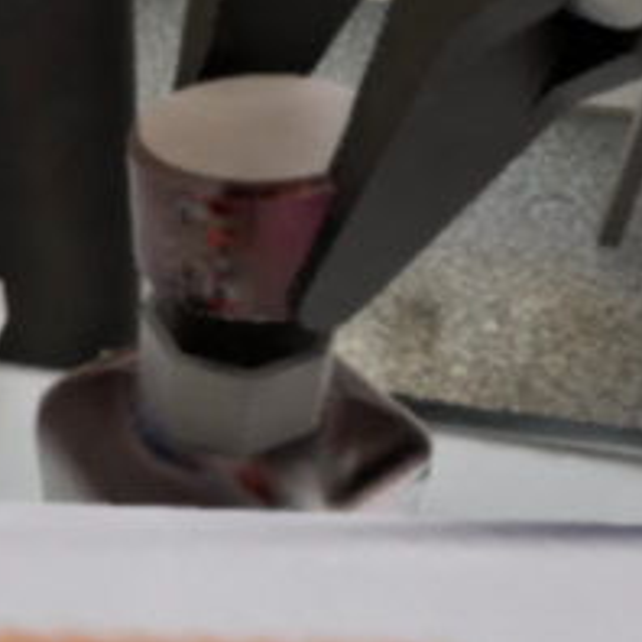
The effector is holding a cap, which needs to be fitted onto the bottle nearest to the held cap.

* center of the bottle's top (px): [240, 307]
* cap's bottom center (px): [262, 249]
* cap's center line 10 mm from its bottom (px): [262, 166]
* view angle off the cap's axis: 58°
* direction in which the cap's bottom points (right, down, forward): [0.03, 0.85, 0.53]
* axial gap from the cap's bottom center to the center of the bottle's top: 7.1 mm
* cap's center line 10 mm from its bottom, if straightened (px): [268, 170]
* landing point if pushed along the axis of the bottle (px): [258, 299]

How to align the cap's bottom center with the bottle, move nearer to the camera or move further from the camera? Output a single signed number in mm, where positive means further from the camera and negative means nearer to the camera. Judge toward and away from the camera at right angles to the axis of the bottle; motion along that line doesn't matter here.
-1.6

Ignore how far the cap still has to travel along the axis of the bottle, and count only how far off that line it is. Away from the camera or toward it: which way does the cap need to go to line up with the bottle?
toward

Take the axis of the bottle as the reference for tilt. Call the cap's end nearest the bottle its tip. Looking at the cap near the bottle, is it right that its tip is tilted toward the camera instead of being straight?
Yes

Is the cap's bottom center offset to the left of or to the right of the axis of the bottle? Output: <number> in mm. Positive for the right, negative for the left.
2.0

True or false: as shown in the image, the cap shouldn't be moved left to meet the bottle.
False

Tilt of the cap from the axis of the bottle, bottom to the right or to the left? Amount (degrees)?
4° right

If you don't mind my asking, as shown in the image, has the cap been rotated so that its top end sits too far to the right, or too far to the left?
Its top end sits 4° too far to the left.
